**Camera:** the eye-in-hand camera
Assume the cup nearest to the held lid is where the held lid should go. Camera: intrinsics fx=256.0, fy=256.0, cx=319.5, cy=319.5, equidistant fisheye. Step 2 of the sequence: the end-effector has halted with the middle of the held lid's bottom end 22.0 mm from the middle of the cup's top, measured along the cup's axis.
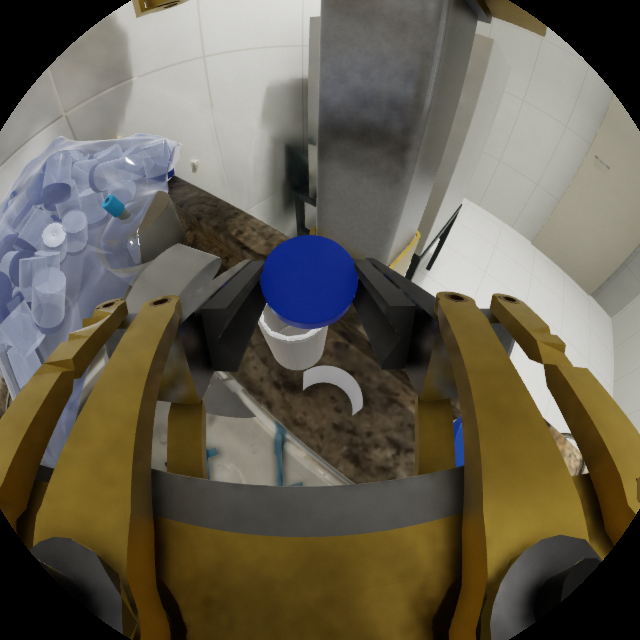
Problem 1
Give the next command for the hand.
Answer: Swing the held lid's upper end 15° away from the viewer, pivoting on its bottom. Shift the held lid 9.7 mm to the left. Then guide it straight on.

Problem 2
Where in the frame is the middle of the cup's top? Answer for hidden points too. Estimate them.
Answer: (292, 307)

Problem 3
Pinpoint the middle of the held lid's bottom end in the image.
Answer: (309, 284)

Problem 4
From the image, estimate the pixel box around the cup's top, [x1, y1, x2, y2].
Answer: [259, 280, 327, 338]

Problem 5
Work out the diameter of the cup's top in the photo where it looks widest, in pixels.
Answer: 68 px

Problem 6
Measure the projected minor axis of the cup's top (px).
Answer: 57 px

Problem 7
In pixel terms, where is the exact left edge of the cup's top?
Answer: (258, 310)

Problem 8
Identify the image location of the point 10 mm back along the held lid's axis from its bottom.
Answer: (309, 275)

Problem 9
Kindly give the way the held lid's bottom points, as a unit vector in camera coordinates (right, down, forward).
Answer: [-0.03, 0.26, 0.97]

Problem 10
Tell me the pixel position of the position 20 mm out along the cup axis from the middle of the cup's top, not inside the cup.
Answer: (290, 285)

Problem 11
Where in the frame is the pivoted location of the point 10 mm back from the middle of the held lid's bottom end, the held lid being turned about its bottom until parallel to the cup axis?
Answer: (309, 270)

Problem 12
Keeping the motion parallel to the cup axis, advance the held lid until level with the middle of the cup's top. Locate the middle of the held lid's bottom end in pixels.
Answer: (309, 308)

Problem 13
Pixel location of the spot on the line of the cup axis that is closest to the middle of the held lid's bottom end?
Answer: (289, 283)
